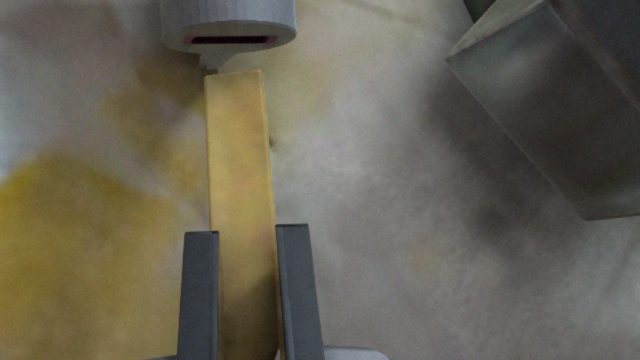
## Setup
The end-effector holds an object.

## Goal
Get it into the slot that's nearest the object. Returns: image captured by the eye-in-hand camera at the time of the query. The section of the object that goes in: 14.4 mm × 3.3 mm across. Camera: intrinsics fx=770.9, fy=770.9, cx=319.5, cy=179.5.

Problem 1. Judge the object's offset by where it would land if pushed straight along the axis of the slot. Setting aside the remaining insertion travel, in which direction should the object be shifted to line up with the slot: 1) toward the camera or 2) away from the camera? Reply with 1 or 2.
2

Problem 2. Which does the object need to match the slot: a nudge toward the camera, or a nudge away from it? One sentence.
It needs a nudge away from the camera.

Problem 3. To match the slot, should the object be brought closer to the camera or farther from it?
Farther

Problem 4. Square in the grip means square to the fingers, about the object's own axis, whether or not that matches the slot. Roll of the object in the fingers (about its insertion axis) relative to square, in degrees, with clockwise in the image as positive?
-6.4°

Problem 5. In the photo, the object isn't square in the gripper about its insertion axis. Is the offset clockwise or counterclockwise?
Counterclockwise

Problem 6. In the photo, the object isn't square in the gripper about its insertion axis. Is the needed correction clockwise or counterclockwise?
Clockwise

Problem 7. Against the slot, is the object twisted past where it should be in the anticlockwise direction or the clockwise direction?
anticlockwise

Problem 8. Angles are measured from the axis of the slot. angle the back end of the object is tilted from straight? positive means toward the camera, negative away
+14.3°
